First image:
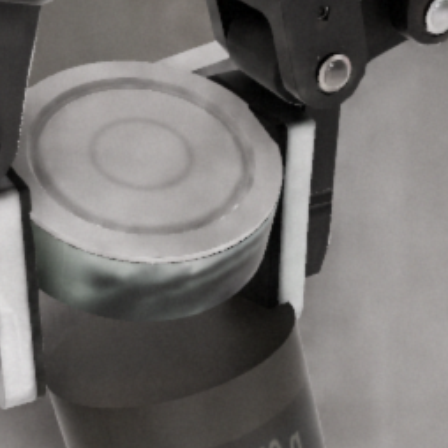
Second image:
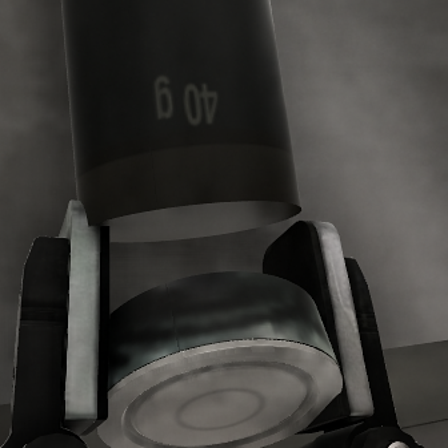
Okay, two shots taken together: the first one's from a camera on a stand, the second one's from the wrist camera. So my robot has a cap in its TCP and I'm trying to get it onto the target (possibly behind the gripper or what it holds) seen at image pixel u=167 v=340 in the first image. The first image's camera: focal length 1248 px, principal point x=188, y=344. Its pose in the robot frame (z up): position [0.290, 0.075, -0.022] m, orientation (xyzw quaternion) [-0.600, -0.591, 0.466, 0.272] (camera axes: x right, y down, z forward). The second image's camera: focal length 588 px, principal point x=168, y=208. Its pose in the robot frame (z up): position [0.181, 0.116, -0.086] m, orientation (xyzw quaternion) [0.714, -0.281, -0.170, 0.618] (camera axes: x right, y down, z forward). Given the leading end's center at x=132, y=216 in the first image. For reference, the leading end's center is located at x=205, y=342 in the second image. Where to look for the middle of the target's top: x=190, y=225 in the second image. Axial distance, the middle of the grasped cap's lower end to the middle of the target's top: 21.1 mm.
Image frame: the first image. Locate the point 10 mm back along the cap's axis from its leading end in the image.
x=139, y=167
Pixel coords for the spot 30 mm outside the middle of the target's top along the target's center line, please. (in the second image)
x=210, y=393
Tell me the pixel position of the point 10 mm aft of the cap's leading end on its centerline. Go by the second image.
x=216, y=394
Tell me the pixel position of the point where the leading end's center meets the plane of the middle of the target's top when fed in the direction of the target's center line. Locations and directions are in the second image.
x=192, y=224
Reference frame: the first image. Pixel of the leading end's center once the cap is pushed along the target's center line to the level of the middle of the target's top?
x=167, y=341
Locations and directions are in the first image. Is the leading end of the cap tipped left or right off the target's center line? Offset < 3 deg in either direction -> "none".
left
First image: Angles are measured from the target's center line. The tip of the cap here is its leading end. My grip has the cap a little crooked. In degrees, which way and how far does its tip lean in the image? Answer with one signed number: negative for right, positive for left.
16.3°
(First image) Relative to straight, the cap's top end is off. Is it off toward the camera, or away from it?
toward
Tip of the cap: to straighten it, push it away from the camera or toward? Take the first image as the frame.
Toward
